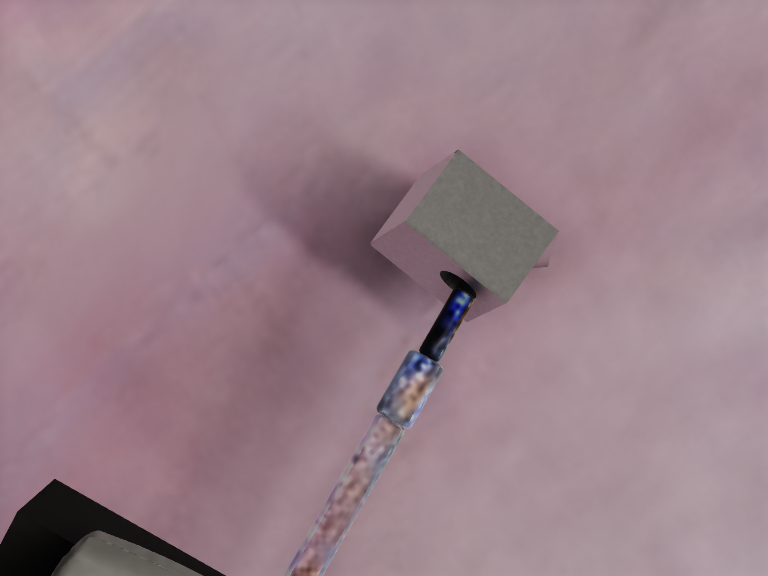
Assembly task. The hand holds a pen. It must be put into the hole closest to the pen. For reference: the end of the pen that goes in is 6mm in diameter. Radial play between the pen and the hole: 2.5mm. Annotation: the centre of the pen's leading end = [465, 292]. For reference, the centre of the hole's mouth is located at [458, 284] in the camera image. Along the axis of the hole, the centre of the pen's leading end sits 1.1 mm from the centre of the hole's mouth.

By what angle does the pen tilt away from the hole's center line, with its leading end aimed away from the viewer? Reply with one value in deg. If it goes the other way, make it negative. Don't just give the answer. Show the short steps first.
If it were straight, the pen would be seen about 71° from end-on
It's seen about 85° from end-on
Its rear end leans 85 - 71 = 14° away from the viewer, so its leading end points toward the viewer
Answer: -14

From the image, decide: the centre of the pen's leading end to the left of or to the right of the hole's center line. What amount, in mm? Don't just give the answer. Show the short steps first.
Leading end at [465, 292], hole at [458, 284]
Gap along the axis ≈ 1.1 mm
Pushed straight in, it lands at [468, 288]
Its miss has a component of 10.2 px to the right
Scale that way ≈ 3.97 px/mm
Offset = 10.2 / 3.97 = 2.6 mm
Answer: 2.6 mm right

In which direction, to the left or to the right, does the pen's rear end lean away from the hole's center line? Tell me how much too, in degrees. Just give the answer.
6° right

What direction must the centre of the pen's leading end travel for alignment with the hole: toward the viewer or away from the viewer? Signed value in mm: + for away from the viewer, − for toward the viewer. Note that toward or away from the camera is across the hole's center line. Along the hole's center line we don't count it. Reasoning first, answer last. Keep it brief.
Leading end at [465, 292], hole at [458, 284]
Gap along the axis ≈ 1.1 mm
Pushed straight in, it lands at [468, 288]
Its miss has a component of 2.8 px toward the viewer
Scale that way ≈ 1.29 px/mm
Offset = 2.8 / 1.29 = 2.2 mm
Answer: 2.2
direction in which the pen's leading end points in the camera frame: [0.50, -0.86, 0.07]
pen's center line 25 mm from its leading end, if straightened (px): [409, 369]
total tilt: 15°
